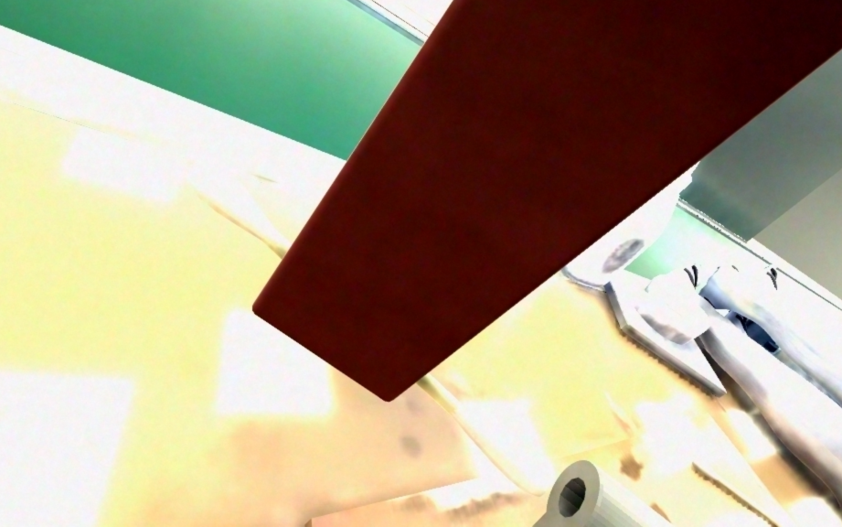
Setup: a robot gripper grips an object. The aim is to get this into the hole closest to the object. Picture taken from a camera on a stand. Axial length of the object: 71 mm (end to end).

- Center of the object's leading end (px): (543, 491)
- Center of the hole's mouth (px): (571, 497)
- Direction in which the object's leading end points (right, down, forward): [0.66, 0.71, 0.24]
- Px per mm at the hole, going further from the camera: 3.9
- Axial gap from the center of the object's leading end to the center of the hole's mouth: 3 mm
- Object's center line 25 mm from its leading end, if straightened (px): (423, 397)
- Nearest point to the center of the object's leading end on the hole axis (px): (555, 484)
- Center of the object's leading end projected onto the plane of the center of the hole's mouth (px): (559, 503)
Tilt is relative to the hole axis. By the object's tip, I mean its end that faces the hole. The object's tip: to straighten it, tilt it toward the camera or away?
Toward, by 15°.
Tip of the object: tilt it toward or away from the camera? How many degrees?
Toward, 15°
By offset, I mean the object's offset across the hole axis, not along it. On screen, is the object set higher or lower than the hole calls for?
lower
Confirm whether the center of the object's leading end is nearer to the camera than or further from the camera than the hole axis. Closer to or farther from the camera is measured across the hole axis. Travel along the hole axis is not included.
Further
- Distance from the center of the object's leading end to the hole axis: 3 mm
